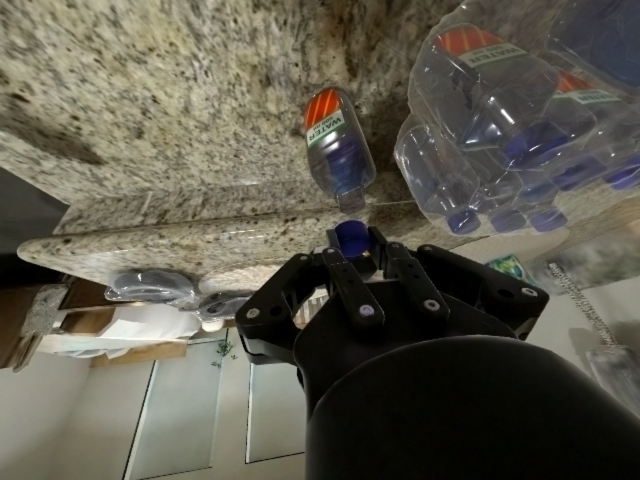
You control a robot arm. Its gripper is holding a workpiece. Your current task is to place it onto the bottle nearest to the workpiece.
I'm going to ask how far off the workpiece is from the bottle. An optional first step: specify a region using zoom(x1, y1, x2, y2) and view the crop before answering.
zoom(290, 180, 390, 280)
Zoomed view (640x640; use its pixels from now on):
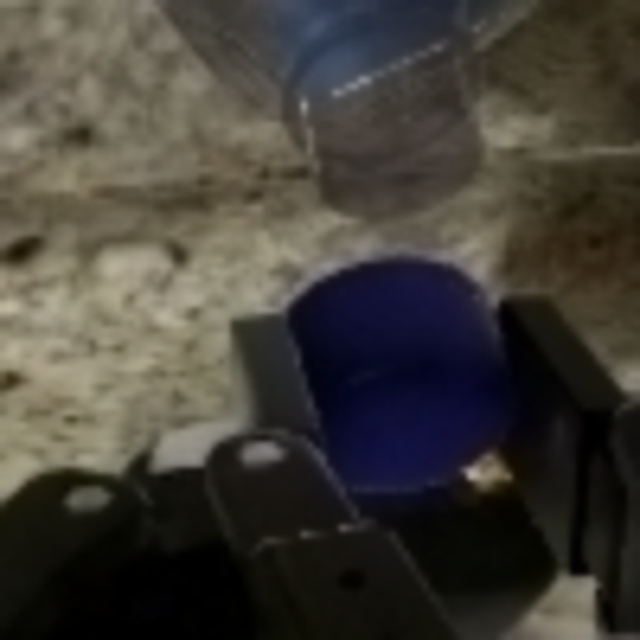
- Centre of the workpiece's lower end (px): (381, 333)
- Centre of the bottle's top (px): (400, 168)
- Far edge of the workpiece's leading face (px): (399, 397)
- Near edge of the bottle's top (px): (388, 113)
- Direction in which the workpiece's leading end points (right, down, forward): [-0.07, -0.77, 0.63]
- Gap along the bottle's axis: 26.7 mm
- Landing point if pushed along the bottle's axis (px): (347, 184)
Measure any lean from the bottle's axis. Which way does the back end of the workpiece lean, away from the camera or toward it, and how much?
Toward the camera, 10 degrees.
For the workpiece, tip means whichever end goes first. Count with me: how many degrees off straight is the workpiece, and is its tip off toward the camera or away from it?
10 degrees, away from the camera.
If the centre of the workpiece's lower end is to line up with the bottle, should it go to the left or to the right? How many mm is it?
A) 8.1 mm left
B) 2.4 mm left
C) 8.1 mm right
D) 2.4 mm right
C
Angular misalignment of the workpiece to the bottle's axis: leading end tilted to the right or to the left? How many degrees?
0°
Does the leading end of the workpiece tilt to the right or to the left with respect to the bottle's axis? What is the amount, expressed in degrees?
0°
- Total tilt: 10°
